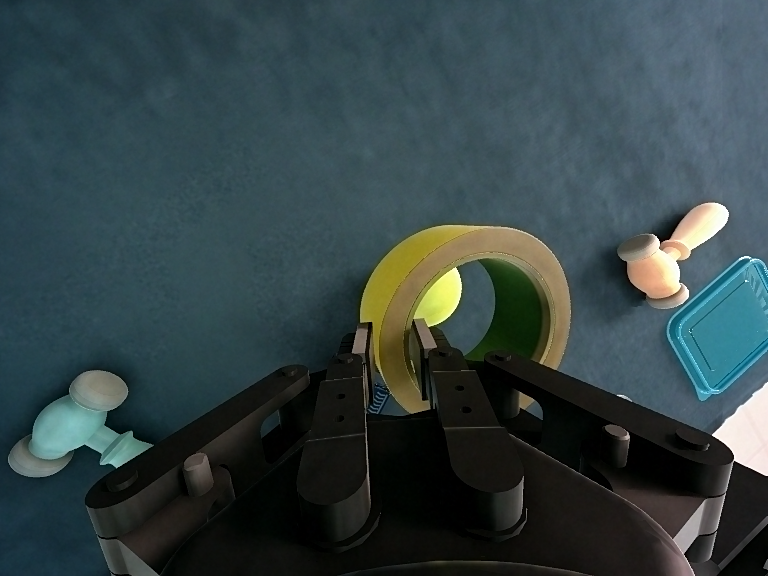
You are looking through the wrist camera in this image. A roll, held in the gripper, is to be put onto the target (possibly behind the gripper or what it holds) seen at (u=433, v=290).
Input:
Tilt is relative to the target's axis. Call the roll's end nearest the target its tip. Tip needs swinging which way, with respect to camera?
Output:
Away from the camera.
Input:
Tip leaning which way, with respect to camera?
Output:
Toward the camera.
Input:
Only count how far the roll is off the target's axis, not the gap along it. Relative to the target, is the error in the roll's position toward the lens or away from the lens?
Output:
Toward the lens
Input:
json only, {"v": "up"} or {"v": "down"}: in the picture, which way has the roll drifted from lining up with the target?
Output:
{"v": "down"}
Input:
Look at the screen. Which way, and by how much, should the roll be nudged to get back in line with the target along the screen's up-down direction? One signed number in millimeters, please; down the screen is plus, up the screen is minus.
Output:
-10 mm
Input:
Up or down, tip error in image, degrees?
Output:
Up 7°
